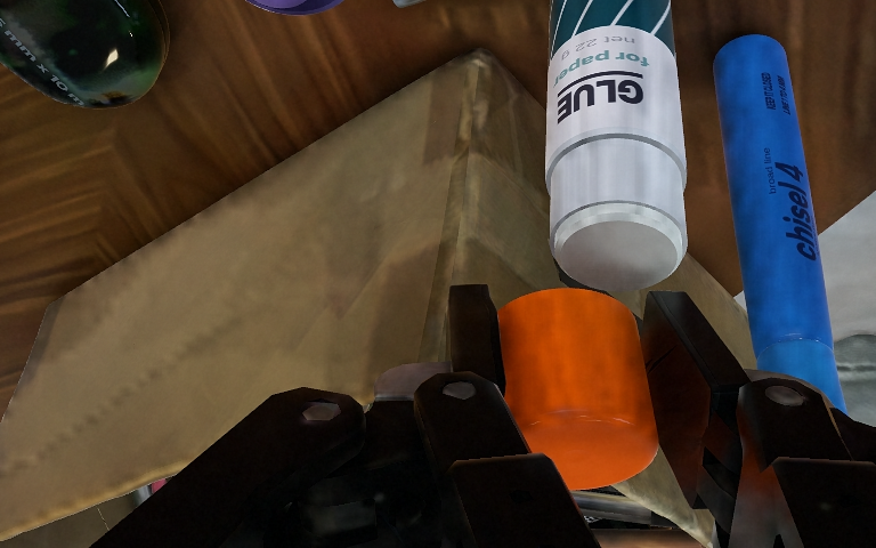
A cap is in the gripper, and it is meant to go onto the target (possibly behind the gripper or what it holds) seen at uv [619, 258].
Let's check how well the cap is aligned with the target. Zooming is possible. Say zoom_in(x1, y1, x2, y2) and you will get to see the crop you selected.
zoom_in(410, 160, 750, 500)
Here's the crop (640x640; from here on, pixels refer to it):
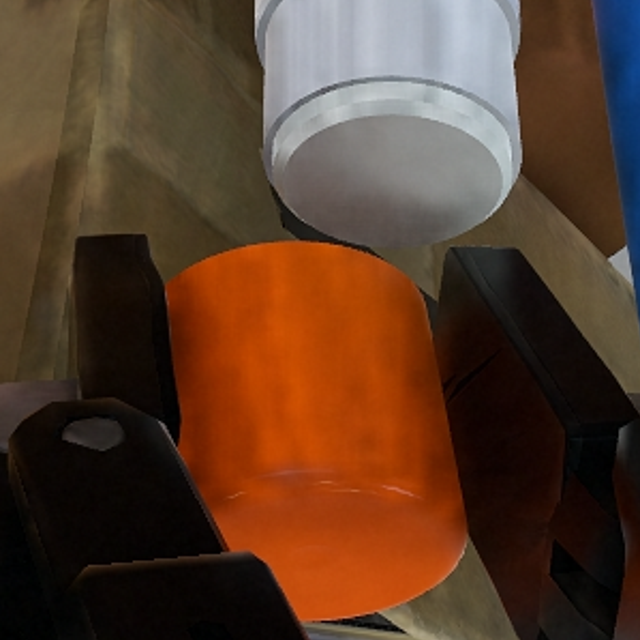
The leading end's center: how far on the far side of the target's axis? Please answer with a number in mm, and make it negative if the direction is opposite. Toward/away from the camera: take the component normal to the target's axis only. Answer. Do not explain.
+8.4
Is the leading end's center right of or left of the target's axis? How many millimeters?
10.5 mm left
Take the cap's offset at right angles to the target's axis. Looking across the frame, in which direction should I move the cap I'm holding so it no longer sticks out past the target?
To the right.
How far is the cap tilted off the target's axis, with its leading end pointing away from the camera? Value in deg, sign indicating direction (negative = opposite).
+1.1
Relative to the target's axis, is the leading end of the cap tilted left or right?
left
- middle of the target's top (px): (393, 185)
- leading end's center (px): (283, 325)
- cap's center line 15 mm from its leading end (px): (296, 459)
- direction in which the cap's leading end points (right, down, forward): [0.00, -0.78, 0.63]
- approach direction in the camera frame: [0.10, -0.79, 0.60]
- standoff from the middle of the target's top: 10.6 mm
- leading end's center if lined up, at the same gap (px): (395, 275)
